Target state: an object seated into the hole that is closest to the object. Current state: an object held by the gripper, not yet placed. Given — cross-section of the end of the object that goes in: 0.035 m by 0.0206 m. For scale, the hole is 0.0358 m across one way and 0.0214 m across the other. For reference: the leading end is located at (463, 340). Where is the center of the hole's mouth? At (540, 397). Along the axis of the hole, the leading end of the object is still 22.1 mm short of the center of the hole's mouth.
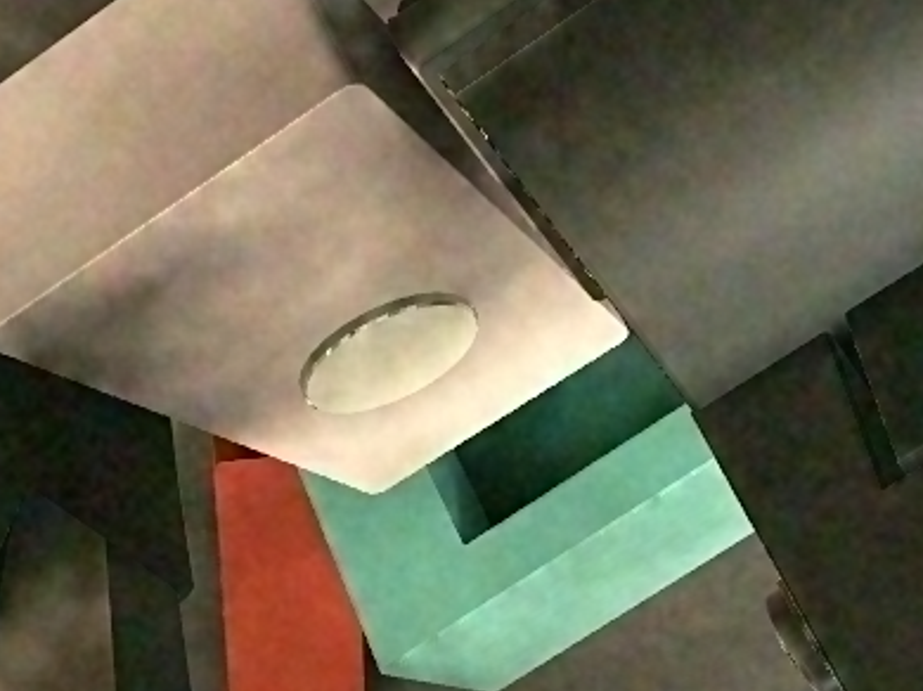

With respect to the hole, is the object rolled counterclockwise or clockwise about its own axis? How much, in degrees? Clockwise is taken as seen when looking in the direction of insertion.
clockwise, 1°
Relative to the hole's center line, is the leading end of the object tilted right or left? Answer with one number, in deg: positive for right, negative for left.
0
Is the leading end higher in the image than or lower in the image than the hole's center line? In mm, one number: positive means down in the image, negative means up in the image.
-1.5
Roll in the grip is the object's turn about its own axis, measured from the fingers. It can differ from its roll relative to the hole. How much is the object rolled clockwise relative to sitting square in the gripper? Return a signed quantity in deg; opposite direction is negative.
2
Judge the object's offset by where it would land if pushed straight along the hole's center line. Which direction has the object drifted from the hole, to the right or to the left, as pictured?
It has drifted to the left.
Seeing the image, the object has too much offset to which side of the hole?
The left
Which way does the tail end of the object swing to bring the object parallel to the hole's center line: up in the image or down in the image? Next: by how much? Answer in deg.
up, 1°
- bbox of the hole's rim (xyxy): [394, 255, 702, 546]
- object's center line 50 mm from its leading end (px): (244, 191)
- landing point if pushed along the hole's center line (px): (527, 386)
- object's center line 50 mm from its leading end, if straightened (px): (247, 184)
